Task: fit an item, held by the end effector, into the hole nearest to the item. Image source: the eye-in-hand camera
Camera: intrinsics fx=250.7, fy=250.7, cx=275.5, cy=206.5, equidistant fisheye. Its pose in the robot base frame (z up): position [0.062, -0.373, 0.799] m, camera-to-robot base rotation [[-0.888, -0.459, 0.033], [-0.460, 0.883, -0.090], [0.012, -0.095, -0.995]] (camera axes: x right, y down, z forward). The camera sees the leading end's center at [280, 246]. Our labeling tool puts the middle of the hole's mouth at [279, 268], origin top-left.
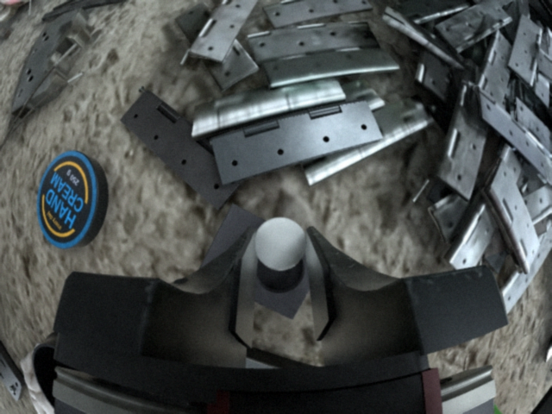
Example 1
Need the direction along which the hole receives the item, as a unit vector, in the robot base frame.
[0.00, 0.00, -1.00]
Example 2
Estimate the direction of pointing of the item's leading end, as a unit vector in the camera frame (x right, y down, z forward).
[0.03, 0.30, 0.95]
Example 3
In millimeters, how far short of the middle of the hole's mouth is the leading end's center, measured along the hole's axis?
Unclear when looking along the axis: roughly 0 to 12 mm. A side view would help.
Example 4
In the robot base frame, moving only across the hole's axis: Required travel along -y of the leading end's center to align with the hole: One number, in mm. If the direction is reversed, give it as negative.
-13
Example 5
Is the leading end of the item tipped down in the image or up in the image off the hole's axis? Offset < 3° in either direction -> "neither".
Down
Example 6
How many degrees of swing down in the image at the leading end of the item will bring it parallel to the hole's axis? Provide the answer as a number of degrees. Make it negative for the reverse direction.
-12
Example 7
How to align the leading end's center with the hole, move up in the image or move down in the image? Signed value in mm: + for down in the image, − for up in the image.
15
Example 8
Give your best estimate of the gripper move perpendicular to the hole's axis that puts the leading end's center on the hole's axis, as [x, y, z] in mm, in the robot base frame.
[-6.5, 13.2, 0.0]
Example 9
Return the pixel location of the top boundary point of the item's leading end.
[280, 222]
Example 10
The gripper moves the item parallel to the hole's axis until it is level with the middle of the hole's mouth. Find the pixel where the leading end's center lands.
[280, 245]
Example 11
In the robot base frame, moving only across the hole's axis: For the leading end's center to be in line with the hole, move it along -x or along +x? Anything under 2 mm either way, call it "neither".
-x
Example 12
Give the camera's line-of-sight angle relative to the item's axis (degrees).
8°
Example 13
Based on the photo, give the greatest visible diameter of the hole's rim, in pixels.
51 px
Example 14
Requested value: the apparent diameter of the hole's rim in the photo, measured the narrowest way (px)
49 px
